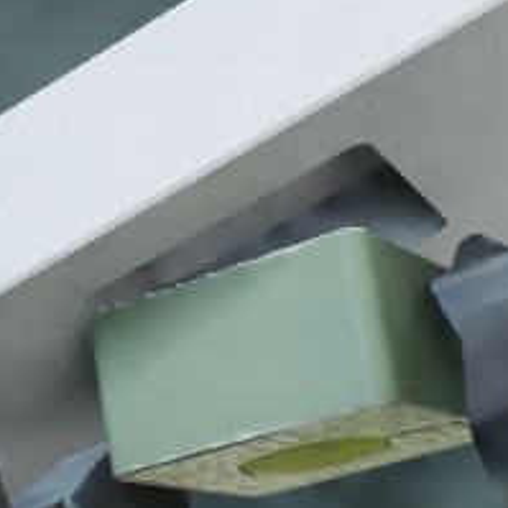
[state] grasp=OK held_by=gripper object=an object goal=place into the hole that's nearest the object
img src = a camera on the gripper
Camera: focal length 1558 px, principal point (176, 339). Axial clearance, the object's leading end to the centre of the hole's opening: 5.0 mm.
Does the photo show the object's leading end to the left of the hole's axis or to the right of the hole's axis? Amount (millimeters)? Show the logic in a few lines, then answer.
Leading end at (286, 297), hole at (272, 262)
Gap along the axis ≈ 5.0 mm
Pushed straight in, it lands at (271, 263)
Its miss has a component of 2.0 px to the left
Scale that way ≈ 7.85 px/mm
Offset = 2.0 / 7.85 = 0.3 mm
Answer: 0.3 mm left
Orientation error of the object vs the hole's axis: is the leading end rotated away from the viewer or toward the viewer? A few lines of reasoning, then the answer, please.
If it were straight, the object would be seen about 71° from end-on
It's seen about 74° from end-on
Its back end leans 74 - 71 = 3° away from the viewer, so its leading end points toward the viewer
Answer: toward
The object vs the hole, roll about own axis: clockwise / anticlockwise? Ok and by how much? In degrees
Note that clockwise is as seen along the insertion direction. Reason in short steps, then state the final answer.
Across its leading end, its midline runs from (161, 337) to (423, 253)
Matched to the hole, that would run from (152, 334) to (429, 257)
So it's rolled about 8° anticlockwise
Answer: 8° anticlockwise
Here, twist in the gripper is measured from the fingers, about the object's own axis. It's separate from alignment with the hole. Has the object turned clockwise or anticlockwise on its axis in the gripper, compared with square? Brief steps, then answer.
Across its leading end, its midline runs from (161, 337) to (423, 253)
Square in the fingers, that would run from (152, 334) to (429, 257)
So it's rolled about 8° anticlockwise
Answer: anticlockwise
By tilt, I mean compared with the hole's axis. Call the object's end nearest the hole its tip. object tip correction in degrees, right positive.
-13
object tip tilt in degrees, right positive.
13
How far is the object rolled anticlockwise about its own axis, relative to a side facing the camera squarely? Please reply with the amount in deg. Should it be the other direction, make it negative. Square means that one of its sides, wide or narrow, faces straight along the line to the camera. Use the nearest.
+25
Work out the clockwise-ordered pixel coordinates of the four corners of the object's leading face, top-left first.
(81, 315), (358, 221), (477, 280), (229, 356)
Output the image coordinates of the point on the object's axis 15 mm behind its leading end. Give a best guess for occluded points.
(307, 411)
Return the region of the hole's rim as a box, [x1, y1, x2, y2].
[70, 137, 451, 361]
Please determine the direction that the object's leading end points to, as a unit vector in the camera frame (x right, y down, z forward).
[-0.16, -0.95, 0.26]
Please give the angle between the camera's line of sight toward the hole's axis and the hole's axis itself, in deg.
69
